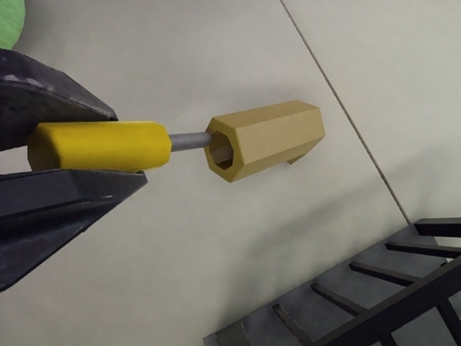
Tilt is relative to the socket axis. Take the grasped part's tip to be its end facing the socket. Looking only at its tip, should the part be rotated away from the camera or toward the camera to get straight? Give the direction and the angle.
Toward the camera, 19°
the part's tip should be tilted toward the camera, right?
yes
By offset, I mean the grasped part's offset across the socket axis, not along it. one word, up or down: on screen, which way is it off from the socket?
up
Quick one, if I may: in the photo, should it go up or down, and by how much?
Down, 5.7 mm
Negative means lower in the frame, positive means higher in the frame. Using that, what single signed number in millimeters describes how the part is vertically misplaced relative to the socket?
+5.7 mm
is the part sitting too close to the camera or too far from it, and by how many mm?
too far from the camera, 1.7 mm
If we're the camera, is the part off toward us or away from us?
away from us
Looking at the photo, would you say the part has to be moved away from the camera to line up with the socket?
No
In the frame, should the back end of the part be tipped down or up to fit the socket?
down
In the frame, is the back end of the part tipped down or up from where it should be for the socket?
up
